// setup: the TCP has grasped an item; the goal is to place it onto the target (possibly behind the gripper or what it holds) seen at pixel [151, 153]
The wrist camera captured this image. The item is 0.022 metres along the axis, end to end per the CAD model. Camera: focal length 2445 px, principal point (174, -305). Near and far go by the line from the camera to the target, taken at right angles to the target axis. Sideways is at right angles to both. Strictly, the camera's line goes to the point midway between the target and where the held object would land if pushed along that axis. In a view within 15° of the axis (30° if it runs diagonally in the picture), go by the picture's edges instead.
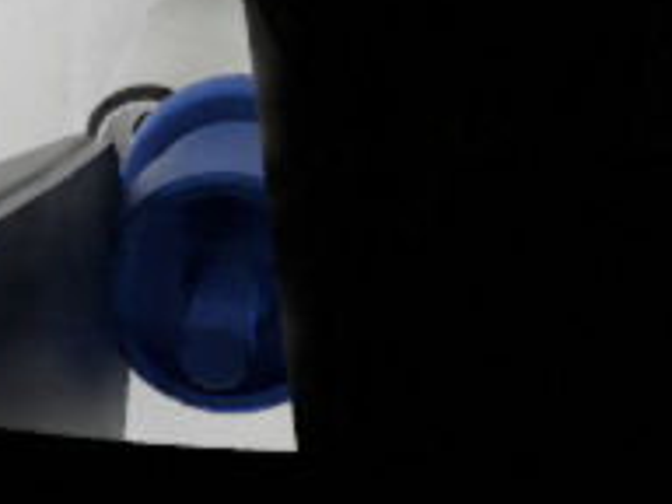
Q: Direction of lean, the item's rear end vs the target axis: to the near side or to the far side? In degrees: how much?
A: 9.1° to the near side
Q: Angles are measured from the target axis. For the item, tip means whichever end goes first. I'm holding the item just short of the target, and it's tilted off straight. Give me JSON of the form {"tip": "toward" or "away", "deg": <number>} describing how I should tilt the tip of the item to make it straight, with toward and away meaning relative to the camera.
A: {"tip": "toward", "deg": 9.1}
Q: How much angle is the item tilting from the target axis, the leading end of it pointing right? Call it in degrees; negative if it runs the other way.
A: -3.6
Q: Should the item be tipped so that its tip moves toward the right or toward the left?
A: Its tip should move toward the right.
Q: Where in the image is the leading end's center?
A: (245, 190)
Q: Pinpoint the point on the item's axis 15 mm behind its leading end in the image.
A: (226, 295)
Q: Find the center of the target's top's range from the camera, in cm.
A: 14.7 cm
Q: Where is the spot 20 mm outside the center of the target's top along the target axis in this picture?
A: (66, 332)
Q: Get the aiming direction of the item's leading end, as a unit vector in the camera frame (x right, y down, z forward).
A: [0.10, -0.17, 0.98]
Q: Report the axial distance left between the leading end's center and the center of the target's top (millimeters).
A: 1
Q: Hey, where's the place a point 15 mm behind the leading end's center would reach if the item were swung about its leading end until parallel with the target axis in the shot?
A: (193, 326)
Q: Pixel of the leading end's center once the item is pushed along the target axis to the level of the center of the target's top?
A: (249, 181)
